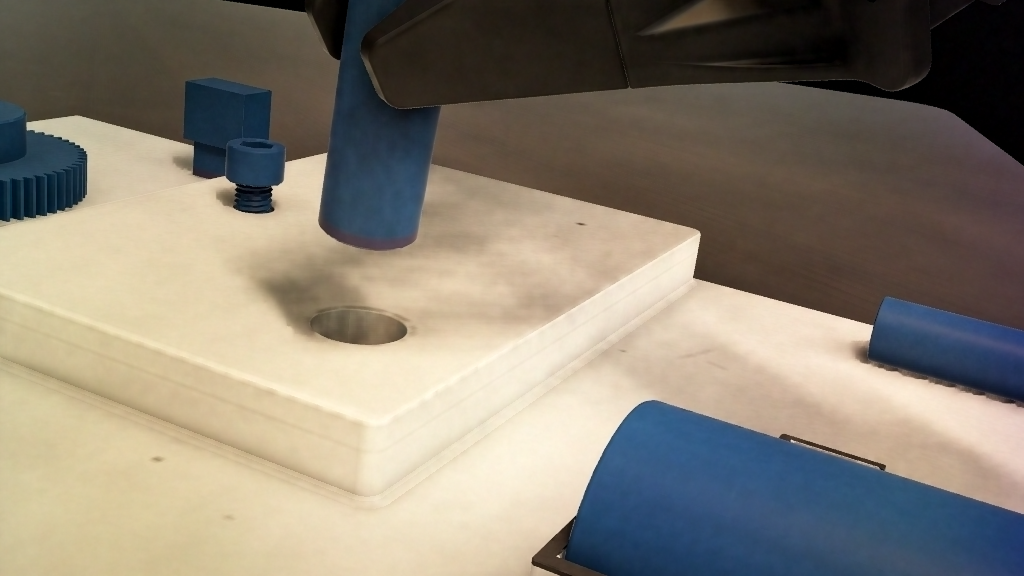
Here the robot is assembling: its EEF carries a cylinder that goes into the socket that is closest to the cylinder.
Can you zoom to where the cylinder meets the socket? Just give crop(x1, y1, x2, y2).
crop(110, 0, 580, 470)
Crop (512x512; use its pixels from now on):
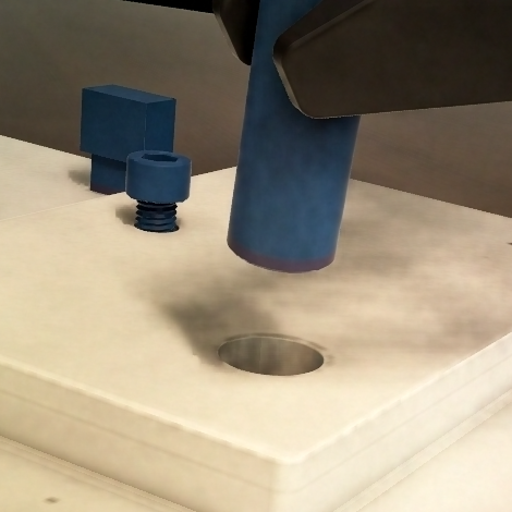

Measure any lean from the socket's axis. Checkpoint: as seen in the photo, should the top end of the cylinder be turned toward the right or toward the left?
left

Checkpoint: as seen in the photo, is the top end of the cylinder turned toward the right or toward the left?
right

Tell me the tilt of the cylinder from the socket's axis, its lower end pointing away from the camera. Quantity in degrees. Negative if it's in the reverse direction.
8.4

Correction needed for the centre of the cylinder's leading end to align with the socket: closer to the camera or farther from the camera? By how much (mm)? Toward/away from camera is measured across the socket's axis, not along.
farther, 12 mm

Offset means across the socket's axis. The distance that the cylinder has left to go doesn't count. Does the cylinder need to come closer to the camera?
No.

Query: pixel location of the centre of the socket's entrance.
(271, 354)

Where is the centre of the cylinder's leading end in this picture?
(280, 249)

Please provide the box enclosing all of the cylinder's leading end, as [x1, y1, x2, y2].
[226, 226, 334, 274]

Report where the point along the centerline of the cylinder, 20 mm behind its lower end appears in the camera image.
(301, 122)

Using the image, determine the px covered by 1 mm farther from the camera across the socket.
2.2

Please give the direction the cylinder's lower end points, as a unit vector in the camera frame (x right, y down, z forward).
[-0.20, 0.87, 0.44]

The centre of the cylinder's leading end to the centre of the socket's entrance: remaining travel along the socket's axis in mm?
21 mm

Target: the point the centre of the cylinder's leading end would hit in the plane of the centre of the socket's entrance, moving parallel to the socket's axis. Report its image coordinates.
(268, 383)
